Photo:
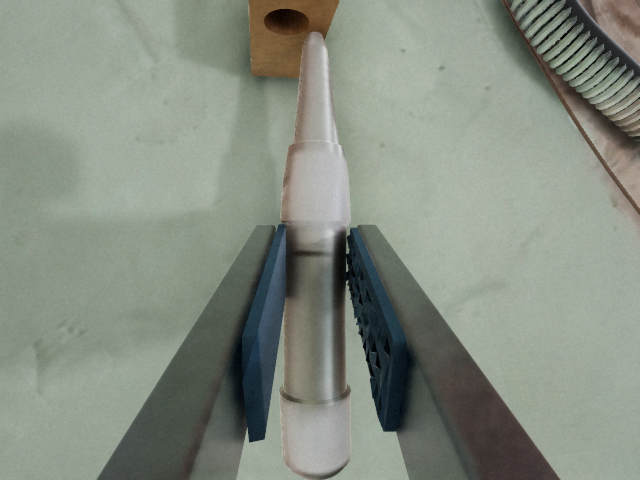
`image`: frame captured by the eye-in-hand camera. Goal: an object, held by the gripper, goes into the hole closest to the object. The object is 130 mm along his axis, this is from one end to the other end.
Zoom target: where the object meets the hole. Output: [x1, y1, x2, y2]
[260, 0, 490, 230]
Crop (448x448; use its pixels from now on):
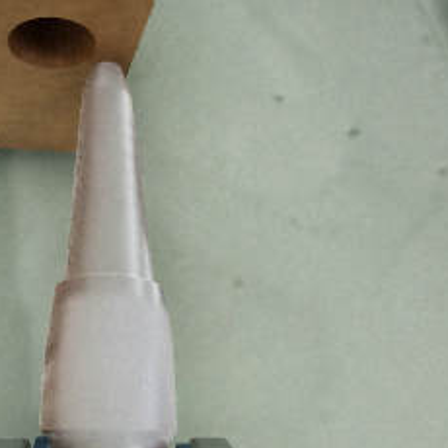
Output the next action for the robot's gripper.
Tilt the object's rear end 6 degrees away from the camera, pivoting on its leading end. Move the object 8.2 mm left and 4.5 mm toward the camera. Then slide it straight in.
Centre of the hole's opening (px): [52, 44]
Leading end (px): [106, 71]
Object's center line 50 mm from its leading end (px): [107, 384]
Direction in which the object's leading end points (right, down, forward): [-0.01, -1.00, 0.02]
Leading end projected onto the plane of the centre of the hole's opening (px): [105, 61]
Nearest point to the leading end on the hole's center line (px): [52, 55]
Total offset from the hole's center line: 9.4 mm
